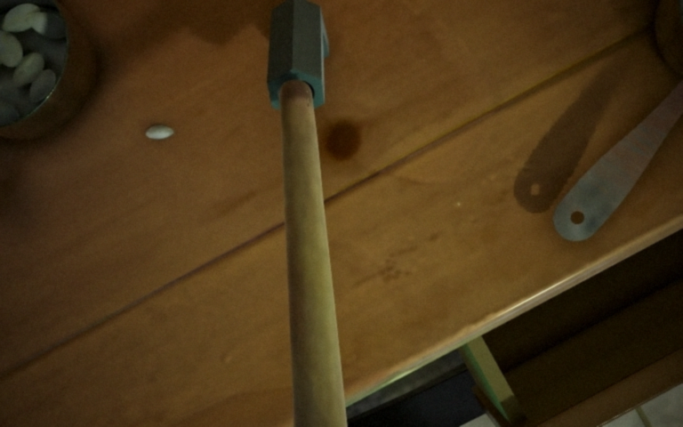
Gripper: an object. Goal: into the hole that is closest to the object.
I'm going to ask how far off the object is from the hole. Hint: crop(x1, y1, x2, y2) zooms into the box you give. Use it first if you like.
crop(240, 50, 370, 180)
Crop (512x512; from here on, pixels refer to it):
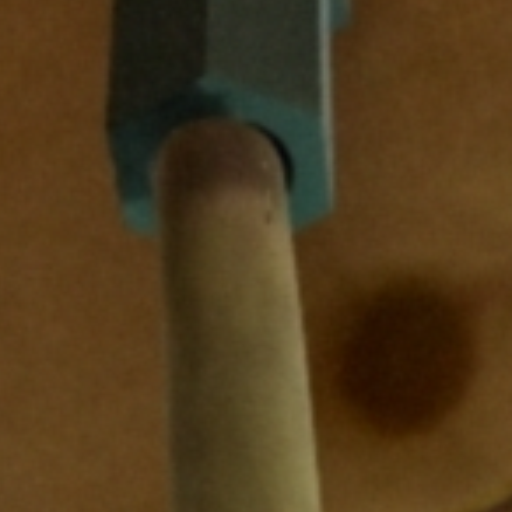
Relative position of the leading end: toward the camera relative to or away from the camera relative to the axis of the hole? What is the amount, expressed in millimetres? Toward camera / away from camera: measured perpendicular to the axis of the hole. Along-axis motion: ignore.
toward, 6.6 mm
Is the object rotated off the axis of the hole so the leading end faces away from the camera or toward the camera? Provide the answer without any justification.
away
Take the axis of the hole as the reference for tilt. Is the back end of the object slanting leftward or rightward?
It slants rightward.
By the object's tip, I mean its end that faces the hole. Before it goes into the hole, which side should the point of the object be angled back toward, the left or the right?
It should be angled back toward the right.
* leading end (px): [216, 154]
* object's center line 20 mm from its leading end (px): [227, 297]
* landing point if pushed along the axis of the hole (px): [217, 116]
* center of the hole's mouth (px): [221, 173]
